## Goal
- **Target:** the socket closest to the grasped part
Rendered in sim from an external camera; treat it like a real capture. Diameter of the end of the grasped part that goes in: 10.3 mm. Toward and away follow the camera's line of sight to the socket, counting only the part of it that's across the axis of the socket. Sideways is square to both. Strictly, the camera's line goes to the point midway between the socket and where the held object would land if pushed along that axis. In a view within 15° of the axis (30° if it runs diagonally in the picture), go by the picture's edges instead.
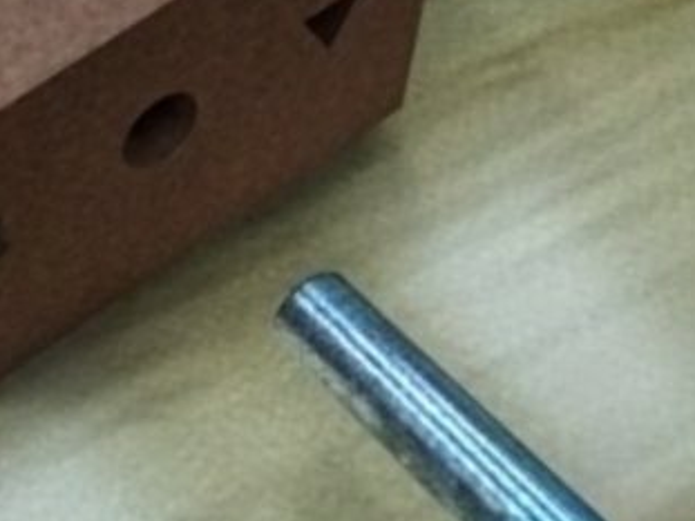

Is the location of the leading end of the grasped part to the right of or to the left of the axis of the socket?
left
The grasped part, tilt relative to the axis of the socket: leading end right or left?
left
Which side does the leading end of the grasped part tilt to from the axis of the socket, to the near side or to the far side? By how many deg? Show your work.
Leading end at [304, 304]
30 mm back along its center line: [497, 490]
If it were straight, that would be at [489, 501]
The difference has a component of 2.6 px to the near side
At about 1.18 px/mm, that's 2.6 / 1.18 = 2.2 mm
Its tail end leans asin(2.2 / 30) = 4° that way, so its leading end points to the far side
So: far side, 4°
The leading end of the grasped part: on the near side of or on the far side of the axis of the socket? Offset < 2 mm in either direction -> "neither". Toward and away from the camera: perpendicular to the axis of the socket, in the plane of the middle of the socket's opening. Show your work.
Leading end at [304, 304], socket at [160, 131]
Gap along the axis ≈ 28.2 mm
Pushed straight in, it lands at [159, 148]
Its miss has a component of 11.4 px to the far side
Scale that way ≈ 4.2 px/mm
Offset = 11.4 / 4.2 = 2.7 mm
So: far side
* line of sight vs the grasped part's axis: 66°
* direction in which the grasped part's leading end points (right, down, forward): [-0.57, -0.68, 0.47]
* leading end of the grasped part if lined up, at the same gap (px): [309, 288]
